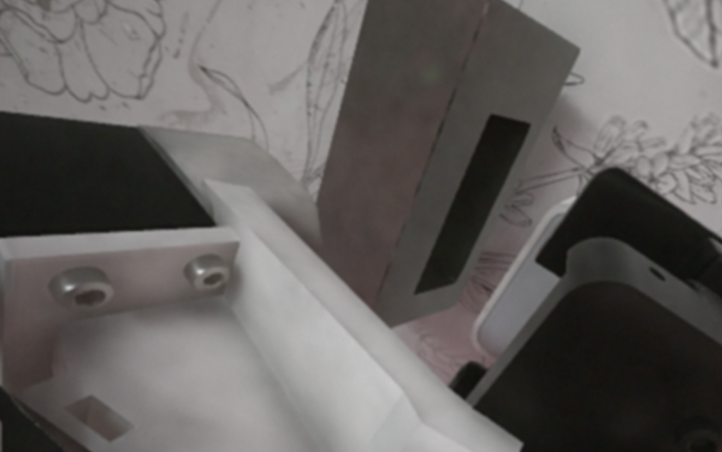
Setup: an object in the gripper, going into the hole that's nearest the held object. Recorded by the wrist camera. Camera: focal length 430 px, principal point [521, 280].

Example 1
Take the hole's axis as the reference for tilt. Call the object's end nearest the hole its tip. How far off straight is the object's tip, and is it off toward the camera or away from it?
13°, toward the camera
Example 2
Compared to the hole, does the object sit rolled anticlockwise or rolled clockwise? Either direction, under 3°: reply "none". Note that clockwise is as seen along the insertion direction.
none
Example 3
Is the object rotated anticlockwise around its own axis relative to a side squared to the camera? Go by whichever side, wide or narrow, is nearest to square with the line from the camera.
Yes
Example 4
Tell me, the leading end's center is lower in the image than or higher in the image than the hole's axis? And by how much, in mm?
3.8 mm lower
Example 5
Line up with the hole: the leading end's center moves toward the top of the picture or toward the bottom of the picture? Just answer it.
Up
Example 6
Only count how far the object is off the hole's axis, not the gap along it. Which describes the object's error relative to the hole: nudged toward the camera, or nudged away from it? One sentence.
It's nudged away from the camera.
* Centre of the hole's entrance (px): [470, 212]
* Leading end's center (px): [517, 265]
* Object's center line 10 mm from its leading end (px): [538, 282]
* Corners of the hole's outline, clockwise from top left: [490, 113], [532, 123], [456, 283], [412, 295]
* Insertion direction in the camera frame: [-0.72, -0.61, 0.34]
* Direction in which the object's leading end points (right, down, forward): [-0.78, -0.61, 0.12]
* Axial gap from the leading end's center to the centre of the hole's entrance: 18.0 mm
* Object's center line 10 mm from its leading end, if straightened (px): [537, 282]
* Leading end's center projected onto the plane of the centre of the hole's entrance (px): [483, 237]
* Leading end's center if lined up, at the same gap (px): [507, 243]
